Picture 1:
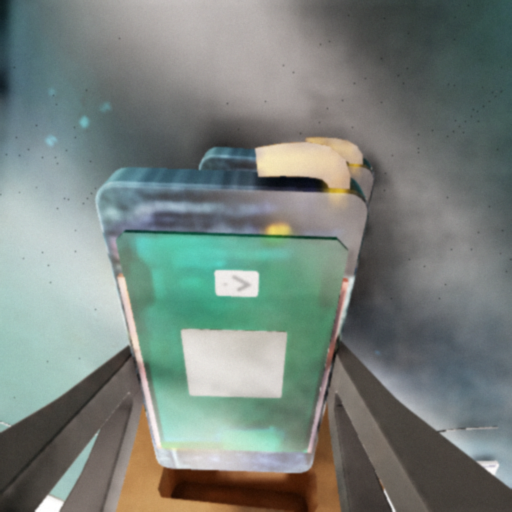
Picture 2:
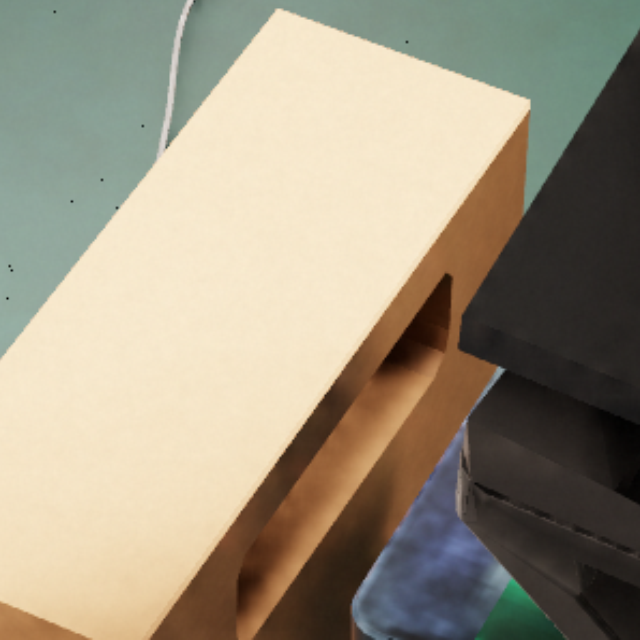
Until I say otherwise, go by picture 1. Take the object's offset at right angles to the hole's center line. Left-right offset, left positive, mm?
2 mm
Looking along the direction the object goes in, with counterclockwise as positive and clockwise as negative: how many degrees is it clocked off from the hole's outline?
3°
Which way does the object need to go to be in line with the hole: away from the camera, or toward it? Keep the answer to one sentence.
It needs to go toward the camera.
